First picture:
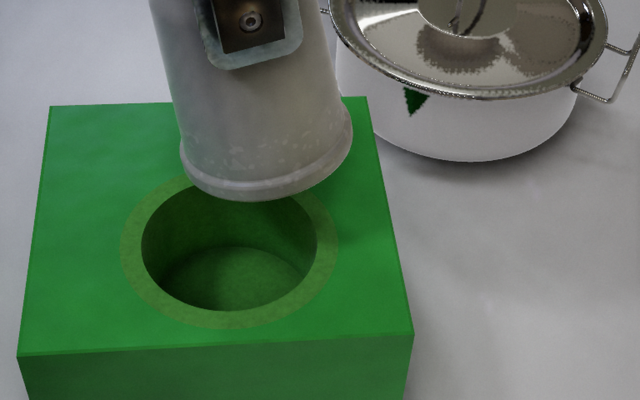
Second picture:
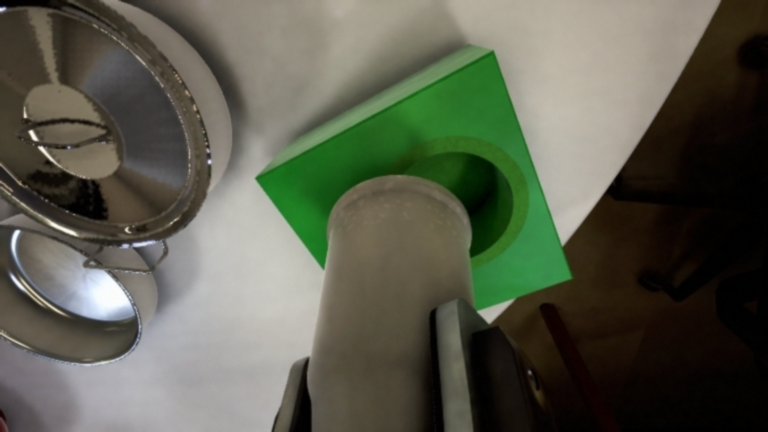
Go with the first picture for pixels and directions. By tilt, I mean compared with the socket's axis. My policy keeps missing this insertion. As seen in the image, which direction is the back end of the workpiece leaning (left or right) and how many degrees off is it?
Left, 11 degrees
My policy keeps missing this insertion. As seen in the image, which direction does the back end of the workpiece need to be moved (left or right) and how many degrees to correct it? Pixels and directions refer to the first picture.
Right, 11 degrees
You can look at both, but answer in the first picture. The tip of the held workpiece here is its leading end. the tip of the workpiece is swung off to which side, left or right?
right
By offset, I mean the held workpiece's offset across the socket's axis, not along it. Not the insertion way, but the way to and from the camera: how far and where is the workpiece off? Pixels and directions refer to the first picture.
16.3 mm too far from the camera
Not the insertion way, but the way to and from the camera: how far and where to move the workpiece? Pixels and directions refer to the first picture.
16.3 mm closer to the camera
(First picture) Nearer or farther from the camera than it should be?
farther
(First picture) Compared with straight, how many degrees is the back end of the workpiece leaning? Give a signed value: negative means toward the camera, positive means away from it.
+6°
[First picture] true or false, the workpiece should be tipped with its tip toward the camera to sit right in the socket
false
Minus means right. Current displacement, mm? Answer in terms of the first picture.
-10.5 mm
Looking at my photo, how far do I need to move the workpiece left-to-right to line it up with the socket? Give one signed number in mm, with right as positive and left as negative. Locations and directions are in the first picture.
-10.5 mm
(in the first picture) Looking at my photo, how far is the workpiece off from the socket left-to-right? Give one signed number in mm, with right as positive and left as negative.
+10.5 mm
